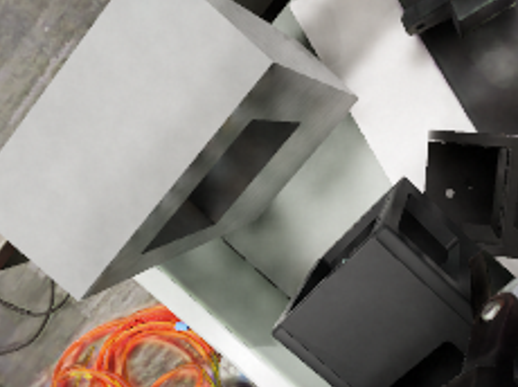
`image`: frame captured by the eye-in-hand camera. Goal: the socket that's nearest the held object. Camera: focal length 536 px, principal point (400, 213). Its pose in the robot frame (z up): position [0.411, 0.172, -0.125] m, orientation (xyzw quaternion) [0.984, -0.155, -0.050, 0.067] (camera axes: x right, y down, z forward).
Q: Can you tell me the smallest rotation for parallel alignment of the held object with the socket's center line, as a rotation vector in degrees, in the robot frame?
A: [-5, -3, 2]

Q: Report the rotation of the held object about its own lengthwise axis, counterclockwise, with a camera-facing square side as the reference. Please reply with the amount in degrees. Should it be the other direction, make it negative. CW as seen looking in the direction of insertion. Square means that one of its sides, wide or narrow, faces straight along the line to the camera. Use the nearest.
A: +25

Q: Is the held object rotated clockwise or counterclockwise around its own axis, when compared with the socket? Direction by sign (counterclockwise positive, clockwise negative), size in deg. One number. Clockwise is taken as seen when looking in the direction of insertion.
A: +9

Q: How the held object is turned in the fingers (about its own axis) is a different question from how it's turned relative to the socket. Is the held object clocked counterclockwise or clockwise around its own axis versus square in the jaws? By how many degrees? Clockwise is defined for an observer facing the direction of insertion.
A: counterclockwise, 1 degree

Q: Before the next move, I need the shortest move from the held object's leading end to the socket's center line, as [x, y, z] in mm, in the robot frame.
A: [-8.6, -4.9, -6.9]

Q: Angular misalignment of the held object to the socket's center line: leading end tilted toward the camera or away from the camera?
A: toward

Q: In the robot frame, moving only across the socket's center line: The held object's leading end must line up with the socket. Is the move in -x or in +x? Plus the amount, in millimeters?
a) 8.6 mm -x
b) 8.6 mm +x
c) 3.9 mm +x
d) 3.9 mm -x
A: a

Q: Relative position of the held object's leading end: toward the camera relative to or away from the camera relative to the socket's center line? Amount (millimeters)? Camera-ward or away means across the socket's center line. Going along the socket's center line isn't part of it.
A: Unclear from this view: somewhere between 19.0 mm toward and 7.0 mm toward. I'd look again from closer, or from another side.

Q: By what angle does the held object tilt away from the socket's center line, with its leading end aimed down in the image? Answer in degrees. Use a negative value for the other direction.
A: 0

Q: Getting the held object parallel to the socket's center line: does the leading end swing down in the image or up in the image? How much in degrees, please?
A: 0 degrees

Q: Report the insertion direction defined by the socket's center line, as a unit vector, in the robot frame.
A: [-0.50, 0.87, 0.00]

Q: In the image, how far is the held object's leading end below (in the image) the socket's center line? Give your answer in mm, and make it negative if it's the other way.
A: -7.4

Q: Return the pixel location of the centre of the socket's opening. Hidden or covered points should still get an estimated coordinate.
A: (230, 180)

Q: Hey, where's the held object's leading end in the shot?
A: (342, 246)

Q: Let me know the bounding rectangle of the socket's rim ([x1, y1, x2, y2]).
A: [139, 119, 302, 255]

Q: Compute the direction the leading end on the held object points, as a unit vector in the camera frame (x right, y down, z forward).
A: [-0.72, -0.68, -0.15]

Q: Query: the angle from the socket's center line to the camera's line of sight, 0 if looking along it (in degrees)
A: 77 degrees

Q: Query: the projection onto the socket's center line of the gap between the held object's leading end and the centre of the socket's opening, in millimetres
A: 38.2 mm

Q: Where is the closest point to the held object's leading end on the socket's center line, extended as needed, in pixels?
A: (325, 265)

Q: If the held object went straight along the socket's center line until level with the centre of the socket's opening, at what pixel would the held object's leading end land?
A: (242, 157)

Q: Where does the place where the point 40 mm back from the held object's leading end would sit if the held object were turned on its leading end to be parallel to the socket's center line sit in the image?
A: (444, 338)
